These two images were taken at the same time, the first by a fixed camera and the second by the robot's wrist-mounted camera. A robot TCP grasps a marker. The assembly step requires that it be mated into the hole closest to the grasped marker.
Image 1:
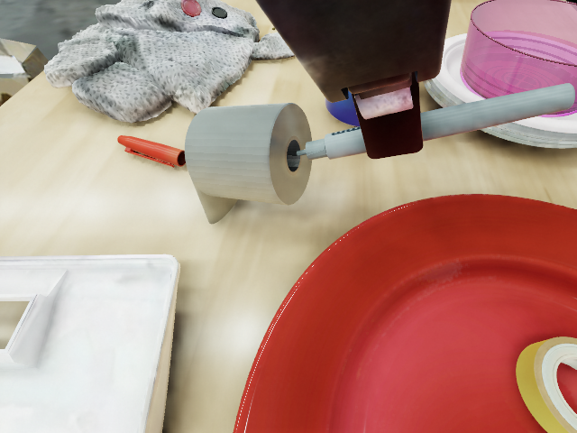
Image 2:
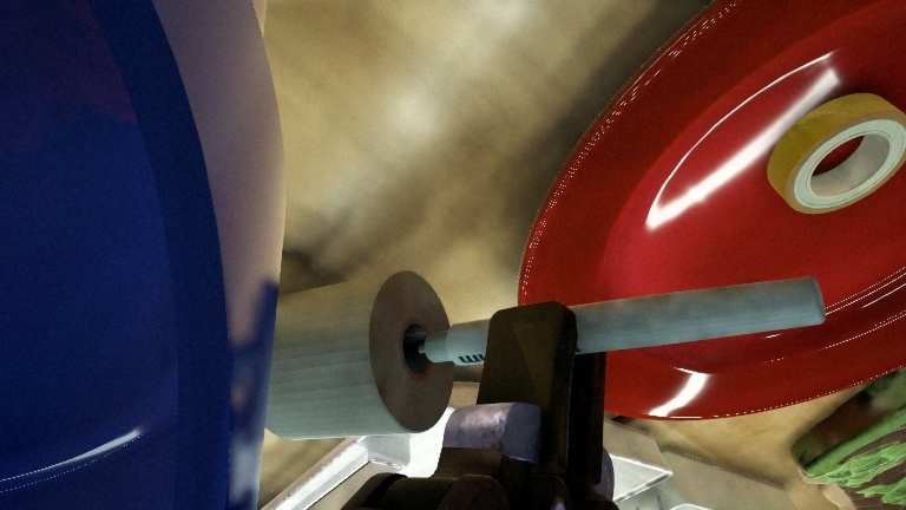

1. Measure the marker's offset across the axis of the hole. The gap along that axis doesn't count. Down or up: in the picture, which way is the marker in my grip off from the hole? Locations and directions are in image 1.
up
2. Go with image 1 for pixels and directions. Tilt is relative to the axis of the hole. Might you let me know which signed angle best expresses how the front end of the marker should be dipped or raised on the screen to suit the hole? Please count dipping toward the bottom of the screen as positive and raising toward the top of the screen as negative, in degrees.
-13°
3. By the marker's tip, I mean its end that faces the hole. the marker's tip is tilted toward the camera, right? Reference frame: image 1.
yes
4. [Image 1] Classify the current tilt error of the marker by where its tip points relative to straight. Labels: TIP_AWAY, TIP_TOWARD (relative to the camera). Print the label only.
TIP_TOWARD
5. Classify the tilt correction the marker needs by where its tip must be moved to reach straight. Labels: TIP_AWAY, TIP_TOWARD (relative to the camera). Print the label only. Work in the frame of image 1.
TIP_AWAY
